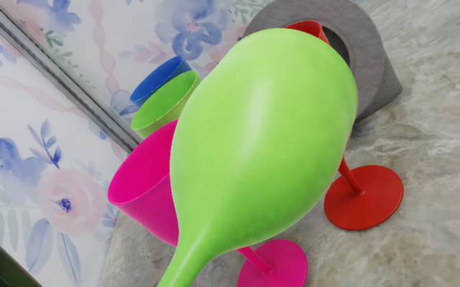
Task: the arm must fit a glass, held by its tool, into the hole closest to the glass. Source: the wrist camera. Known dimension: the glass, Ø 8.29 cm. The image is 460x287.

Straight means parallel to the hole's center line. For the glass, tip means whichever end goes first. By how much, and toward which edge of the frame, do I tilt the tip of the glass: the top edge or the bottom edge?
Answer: 14° toward the bottom edge

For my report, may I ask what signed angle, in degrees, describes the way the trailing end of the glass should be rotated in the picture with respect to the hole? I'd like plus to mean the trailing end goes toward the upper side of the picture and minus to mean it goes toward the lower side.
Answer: +14°

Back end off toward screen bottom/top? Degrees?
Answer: Toward screen bottom, 14°

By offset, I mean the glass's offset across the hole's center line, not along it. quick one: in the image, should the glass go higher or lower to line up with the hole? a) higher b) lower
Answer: b

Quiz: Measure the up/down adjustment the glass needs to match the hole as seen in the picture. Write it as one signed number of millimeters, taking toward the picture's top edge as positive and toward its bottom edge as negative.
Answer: -4.8 mm

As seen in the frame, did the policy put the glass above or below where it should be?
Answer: Above

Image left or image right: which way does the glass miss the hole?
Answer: Image right

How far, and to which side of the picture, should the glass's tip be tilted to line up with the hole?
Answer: 6° to the left

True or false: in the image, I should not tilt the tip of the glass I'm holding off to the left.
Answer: False
